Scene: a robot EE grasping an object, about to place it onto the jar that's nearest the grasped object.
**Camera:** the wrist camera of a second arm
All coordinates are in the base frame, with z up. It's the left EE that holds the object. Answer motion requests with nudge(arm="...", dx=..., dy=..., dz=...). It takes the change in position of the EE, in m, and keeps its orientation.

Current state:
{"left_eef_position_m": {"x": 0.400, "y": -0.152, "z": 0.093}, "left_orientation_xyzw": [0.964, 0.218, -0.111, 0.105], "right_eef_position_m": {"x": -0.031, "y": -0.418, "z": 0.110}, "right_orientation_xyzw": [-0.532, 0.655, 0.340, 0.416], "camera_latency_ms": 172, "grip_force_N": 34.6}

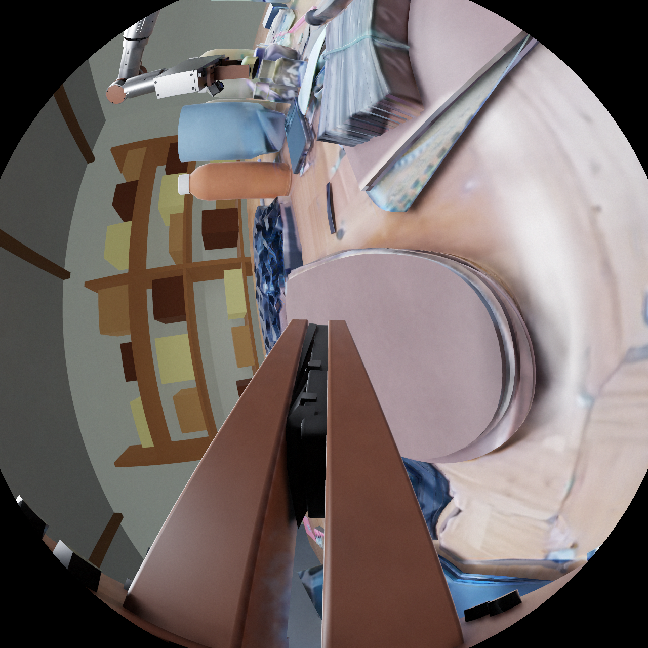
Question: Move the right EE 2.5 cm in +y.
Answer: nudge(arm="right", dx=0.000, dy=0.025, dz=0.000)
